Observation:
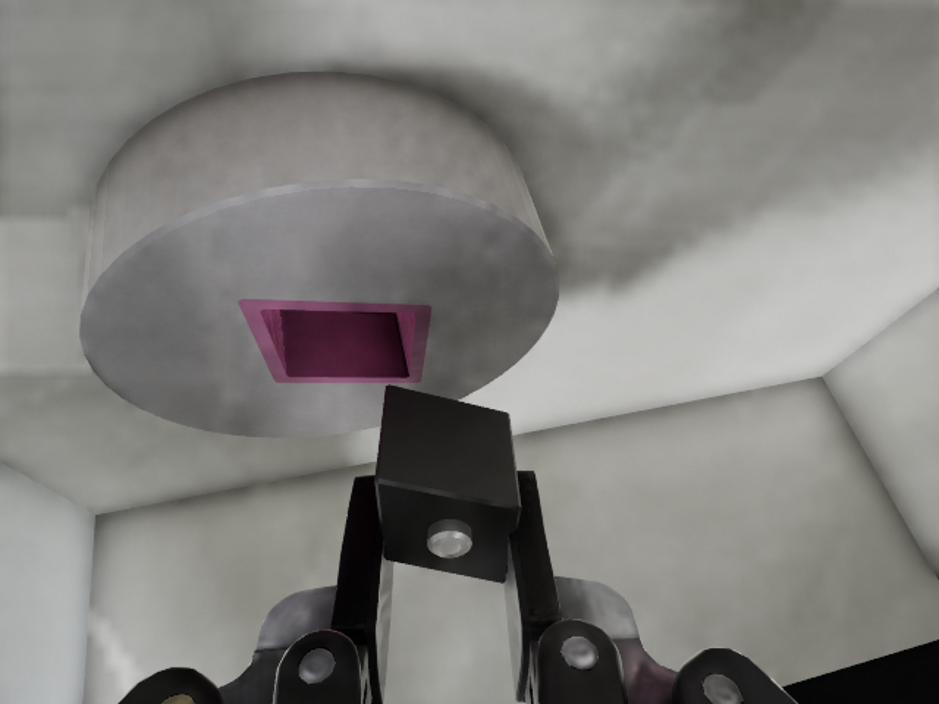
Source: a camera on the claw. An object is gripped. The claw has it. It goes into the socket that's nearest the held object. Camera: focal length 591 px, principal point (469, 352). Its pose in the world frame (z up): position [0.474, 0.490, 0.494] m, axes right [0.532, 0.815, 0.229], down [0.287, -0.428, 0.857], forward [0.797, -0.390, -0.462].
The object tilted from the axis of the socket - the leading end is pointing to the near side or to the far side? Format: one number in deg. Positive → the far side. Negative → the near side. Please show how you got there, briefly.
If it were straight, the object would be seen about 70° from end-on
It's seen about 46° from end-on
Its tail end leans 70 - 46 = 24° to the near side, so its leading end points to the far side
=> 24
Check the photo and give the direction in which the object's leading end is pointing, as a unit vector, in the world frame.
[0.43, -0.07, -0.90]
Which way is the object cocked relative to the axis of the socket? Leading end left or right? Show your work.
Leading end at (446, 438)
20 mm back along its center line: (446, 515)
If it were straight, that would be at (466, 530)
The difference has a component of 19.2 px left
At about 5.12 px/mm, that's 19.2 / 5.12 = 3.8 mm
Its tail end leans asin(3.8 / 20) = 11° that way, so its leading end points right
=> right
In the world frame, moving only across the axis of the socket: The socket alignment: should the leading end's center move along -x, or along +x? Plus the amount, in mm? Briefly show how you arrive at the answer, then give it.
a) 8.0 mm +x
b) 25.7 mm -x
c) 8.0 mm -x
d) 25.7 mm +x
Move right ≈ -16.6 mm, along [0.57, 0.82, 0.00]
Move to the far side ≈ -19.8 mm, along [0.82, -0.57, 0.00]
x: -16.6 × 0.57 + -19.8 × 0.82 = -25.7 mm
=> b
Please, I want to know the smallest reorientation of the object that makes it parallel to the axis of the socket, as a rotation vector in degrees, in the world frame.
[4, 26, 0]
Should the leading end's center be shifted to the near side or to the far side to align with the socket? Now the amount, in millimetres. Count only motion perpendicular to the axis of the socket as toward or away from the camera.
near side, 19.8 mm
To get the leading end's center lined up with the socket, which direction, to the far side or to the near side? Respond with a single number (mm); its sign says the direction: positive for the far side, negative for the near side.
-19.8
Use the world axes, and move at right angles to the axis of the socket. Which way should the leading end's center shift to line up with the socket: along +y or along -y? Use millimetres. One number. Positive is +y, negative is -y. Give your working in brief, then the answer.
Move right ≈ -16.6 mm, along [0.57, 0.82, 0.00]
Move to the far side ≈ -19.8 mm, along [0.82, -0.57, 0.00]
y: -16.6 × 0.82 + -19.8 × -0.57 = -2.3 mm
=> -2.3
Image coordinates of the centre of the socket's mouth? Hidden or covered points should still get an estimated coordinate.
(345, 348)
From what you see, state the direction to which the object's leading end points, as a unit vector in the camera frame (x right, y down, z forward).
[-0.03, -0.62, 0.79]
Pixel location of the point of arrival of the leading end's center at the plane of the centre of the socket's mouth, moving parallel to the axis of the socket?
(431, 376)
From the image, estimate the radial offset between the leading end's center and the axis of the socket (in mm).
25.8 mm
